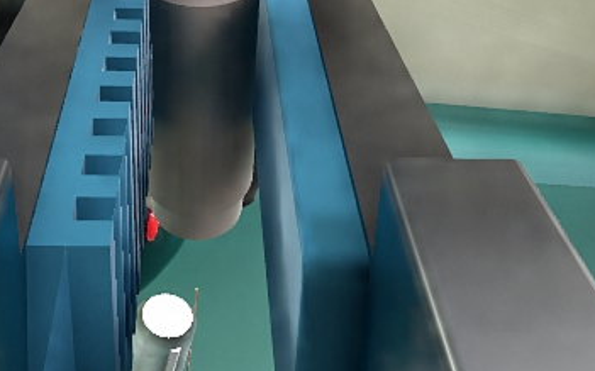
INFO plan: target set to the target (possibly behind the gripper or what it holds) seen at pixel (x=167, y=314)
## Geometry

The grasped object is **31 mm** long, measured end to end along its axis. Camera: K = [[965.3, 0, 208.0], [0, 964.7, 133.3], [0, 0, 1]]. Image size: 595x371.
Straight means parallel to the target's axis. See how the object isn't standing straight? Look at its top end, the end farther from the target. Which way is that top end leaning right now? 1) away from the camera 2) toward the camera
2
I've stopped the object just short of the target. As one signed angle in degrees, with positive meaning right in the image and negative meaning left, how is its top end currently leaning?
-9.5°
